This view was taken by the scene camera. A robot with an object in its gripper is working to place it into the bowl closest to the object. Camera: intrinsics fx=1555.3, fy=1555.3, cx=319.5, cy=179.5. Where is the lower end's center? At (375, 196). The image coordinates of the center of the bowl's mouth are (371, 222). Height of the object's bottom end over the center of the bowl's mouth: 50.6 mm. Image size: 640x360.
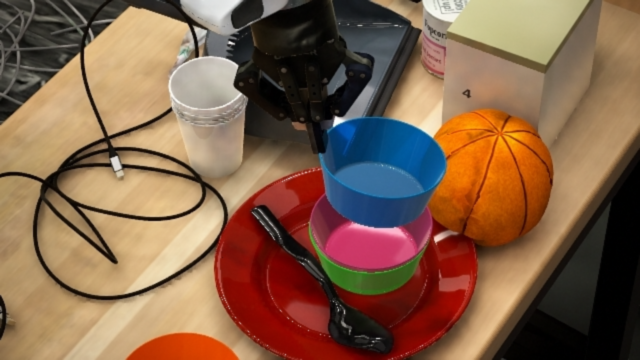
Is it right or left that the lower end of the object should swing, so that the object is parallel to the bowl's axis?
right
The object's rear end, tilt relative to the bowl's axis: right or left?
right
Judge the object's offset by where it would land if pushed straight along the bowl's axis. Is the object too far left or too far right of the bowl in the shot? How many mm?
Right, 4 mm
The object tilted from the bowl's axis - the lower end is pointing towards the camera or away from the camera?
towards
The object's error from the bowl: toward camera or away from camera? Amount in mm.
Toward camera, 11 mm.
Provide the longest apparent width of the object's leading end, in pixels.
100
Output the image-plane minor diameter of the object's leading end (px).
63
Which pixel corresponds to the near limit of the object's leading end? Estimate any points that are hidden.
(376, 229)
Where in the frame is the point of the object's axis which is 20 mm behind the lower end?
(378, 179)
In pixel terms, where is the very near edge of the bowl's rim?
(371, 268)
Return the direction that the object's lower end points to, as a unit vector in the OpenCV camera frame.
[-0.11, 0.77, 0.63]
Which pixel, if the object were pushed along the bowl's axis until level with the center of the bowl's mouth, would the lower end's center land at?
(375, 231)
